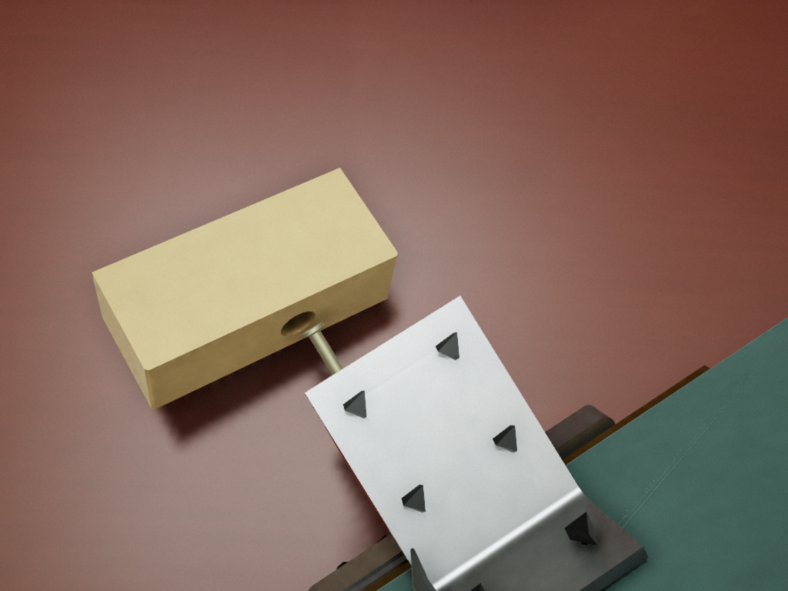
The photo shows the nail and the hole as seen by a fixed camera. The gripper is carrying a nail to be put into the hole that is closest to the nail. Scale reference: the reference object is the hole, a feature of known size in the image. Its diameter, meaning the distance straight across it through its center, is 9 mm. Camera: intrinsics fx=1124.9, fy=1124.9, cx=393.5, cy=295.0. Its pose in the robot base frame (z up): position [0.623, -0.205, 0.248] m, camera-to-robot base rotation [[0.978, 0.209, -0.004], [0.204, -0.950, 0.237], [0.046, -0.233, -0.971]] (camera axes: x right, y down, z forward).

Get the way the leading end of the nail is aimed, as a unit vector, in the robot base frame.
[-0.68, 0.69, 0.23]

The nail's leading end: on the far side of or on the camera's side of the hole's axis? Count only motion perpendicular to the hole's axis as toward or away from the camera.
far side

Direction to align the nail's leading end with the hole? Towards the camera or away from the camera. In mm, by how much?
1.9 mm towards

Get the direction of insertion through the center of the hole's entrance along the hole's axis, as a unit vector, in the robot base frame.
[-0.67, 0.72, -0.20]

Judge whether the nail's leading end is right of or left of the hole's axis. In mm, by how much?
2.0 mm right

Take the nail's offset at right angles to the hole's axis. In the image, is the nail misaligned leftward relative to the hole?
No

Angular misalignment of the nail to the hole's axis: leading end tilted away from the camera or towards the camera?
towards

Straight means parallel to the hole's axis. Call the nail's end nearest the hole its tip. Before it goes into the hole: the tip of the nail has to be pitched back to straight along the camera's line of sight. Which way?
Away from the lens

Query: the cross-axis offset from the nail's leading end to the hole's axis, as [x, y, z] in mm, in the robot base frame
[-1.8, -1.2, 1.7]

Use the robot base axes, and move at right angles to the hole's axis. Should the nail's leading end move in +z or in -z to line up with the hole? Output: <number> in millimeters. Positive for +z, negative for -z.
1.7

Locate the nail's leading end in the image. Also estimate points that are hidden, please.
(311, 328)

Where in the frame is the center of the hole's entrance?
(298, 323)

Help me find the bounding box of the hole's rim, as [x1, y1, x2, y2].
[280, 311, 315, 335]

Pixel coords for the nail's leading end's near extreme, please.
(311, 329)

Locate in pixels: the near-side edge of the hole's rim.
(293, 317)

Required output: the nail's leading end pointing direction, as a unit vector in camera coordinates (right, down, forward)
[-0.52, -0.85, -0.05]

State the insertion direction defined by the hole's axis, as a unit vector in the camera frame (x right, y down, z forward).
[-0.52, -0.77, 0.37]

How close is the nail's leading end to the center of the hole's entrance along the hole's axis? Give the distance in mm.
2.0 mm

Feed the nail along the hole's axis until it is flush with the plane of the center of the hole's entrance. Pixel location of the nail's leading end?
(307, 321)

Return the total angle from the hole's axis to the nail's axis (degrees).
24.8
